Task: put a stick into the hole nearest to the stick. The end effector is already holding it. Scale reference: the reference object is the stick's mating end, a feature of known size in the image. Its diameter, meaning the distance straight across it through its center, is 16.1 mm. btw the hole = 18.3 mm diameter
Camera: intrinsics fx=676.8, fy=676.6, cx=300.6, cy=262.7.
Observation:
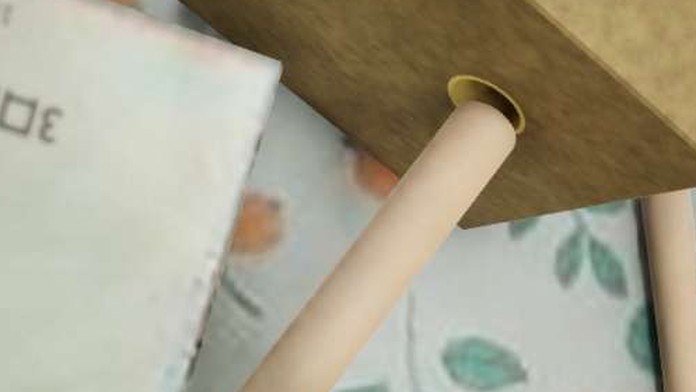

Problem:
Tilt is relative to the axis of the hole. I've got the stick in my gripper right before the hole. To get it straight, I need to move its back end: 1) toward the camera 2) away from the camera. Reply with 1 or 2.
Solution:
1

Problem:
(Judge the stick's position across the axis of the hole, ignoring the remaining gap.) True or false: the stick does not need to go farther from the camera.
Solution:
False

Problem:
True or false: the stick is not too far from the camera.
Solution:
True

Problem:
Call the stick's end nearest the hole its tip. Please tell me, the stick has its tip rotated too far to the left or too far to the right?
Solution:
Too far to the right.

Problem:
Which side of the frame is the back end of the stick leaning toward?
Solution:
Left

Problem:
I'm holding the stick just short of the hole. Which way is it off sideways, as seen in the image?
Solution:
Right.

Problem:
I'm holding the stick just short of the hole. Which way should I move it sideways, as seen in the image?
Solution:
Left.
